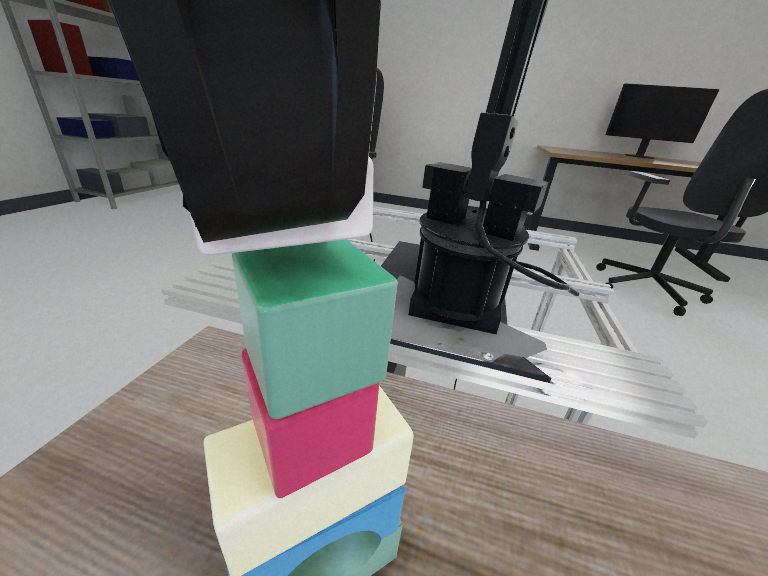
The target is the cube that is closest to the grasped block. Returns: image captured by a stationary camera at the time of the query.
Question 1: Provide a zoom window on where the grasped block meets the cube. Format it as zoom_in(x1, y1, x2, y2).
zoom_in(50, 80, 470, 500)
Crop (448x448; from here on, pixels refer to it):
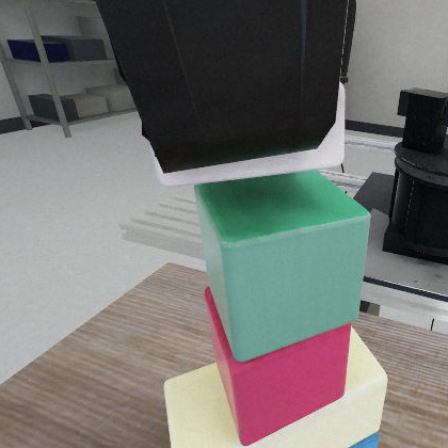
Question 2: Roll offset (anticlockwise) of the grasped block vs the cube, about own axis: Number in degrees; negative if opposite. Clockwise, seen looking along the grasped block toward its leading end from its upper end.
-1.2
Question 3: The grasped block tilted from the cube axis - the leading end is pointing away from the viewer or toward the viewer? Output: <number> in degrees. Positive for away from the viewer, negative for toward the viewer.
-6.1
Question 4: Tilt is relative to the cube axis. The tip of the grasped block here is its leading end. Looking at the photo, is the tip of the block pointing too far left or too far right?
It's pointing too far right.
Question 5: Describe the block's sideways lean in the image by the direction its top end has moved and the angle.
Left, 2.0°
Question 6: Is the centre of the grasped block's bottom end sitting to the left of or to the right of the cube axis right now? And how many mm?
left, 6.6 mm
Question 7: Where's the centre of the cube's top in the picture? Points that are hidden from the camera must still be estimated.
(278,195)
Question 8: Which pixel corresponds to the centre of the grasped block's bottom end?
(243,159)
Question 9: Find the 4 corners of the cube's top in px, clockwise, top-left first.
(191,179), (314,165), (375,213), (220,245)
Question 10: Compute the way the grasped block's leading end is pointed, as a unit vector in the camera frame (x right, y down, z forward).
[-0.02, 0.92, 0.39]
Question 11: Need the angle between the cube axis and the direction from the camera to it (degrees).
65.4 degrees
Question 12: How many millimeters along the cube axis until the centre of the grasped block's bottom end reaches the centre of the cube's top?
7.8 mm
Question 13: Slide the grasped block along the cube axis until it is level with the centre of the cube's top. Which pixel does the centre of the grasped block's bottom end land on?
(246,195)
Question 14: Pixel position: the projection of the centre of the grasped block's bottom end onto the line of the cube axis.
(277,159)
